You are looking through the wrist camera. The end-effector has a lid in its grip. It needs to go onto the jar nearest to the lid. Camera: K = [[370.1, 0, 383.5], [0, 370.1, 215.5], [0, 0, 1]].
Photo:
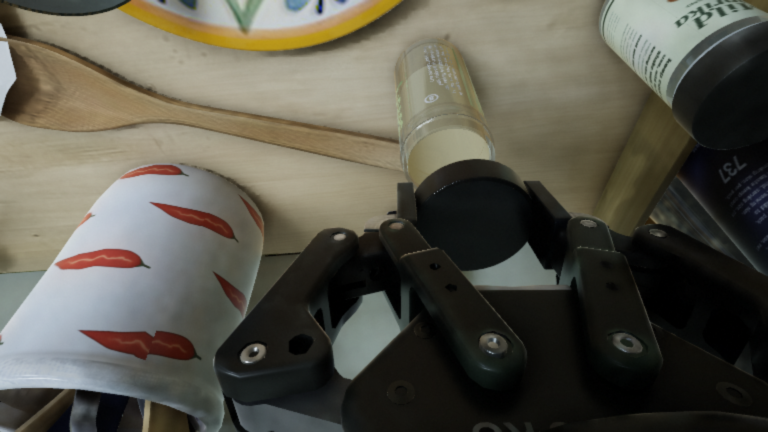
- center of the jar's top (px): (448, 164)
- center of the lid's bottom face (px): (467, 209)
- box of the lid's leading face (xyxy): [409, 158, 527, 252]
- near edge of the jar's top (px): (439, 126)
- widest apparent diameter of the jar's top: 94 px
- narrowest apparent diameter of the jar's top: 71 px
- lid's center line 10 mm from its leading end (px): (471, 224)
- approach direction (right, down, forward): [-0.02, -0.73, 0.68]
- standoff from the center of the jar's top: 32.9 mm
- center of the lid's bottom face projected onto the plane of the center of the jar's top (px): (456, 162)
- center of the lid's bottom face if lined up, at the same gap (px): (459, 212)
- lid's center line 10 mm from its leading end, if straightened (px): (471, 227)
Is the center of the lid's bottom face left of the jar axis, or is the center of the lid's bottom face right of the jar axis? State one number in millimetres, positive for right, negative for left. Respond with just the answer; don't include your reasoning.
3.7
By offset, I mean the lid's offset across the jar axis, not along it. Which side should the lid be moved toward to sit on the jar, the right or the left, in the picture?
left
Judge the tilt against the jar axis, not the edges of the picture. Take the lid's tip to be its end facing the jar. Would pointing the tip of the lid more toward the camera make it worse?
No
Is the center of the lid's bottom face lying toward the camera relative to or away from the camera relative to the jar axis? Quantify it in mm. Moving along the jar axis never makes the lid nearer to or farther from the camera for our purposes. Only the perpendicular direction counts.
toward, 0.4 mm
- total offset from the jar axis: 3.7 mm
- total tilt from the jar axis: 9 deg
